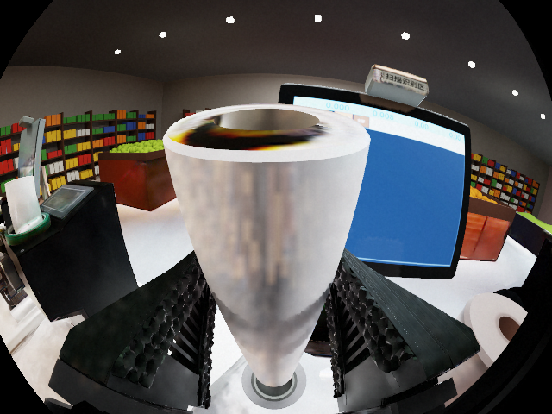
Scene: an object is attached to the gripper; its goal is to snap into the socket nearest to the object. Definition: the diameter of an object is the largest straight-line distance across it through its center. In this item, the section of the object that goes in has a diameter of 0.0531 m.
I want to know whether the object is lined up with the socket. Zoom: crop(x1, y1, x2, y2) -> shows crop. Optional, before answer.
crop(210, 294, 330, 414)
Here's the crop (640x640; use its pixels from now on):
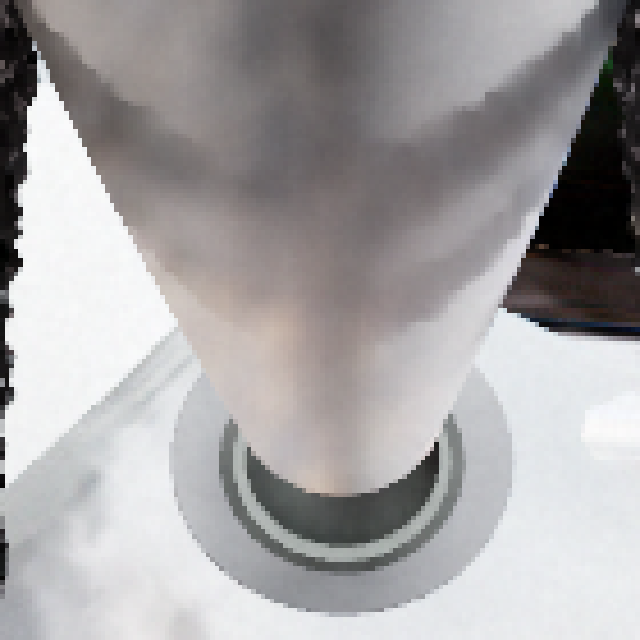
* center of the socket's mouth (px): (342, 462)
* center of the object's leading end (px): (340, 400)
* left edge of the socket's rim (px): (232, 459)
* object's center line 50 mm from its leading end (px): (339, 363)
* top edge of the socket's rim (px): (342, 363)
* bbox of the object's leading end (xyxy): [238, 308, 443, 495]
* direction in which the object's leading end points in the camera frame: [0.00, 0.81, 0.58]
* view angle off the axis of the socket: 2°
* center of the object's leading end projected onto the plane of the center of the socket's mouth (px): (340, 401)
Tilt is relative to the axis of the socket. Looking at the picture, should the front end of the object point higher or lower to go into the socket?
higher
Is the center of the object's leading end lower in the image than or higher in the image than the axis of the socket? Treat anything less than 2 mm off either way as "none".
higher
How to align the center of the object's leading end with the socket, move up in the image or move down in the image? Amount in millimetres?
down, 17.6 mm
